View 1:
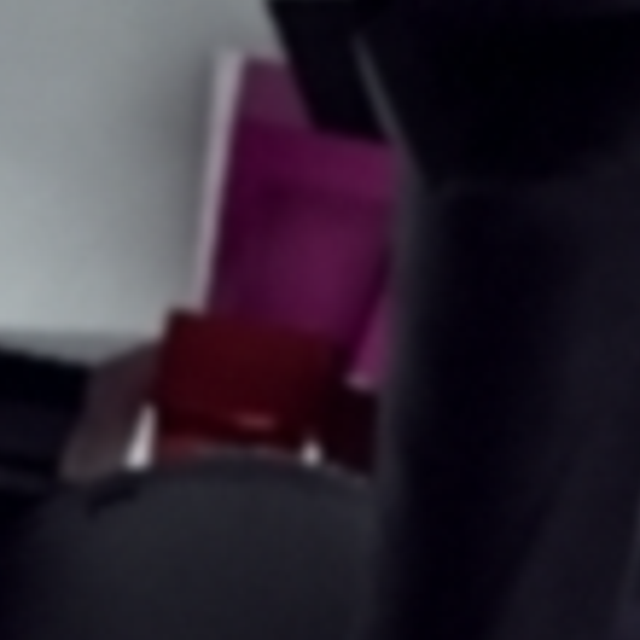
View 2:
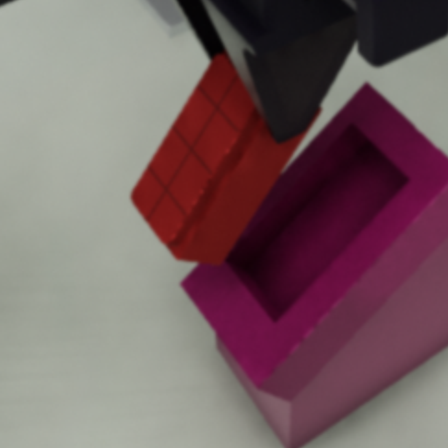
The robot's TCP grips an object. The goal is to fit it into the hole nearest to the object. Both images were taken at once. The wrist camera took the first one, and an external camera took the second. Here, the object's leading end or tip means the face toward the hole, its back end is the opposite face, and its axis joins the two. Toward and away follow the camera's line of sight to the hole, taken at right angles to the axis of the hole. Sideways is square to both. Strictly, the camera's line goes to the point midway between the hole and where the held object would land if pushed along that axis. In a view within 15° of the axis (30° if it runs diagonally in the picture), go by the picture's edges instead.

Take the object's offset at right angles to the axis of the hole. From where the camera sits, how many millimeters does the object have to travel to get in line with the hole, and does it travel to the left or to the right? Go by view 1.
14.4 mm, to the right

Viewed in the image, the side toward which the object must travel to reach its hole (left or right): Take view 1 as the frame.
Right

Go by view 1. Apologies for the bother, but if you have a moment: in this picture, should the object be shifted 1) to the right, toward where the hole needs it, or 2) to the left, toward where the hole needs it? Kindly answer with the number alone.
1

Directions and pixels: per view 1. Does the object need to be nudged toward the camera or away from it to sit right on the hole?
Away from it

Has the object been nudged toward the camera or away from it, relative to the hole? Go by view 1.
Toward it

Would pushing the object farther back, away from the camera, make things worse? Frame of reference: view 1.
No

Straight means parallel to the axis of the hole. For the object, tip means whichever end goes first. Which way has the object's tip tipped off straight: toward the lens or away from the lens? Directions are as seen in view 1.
Toward the lens, by 15°.
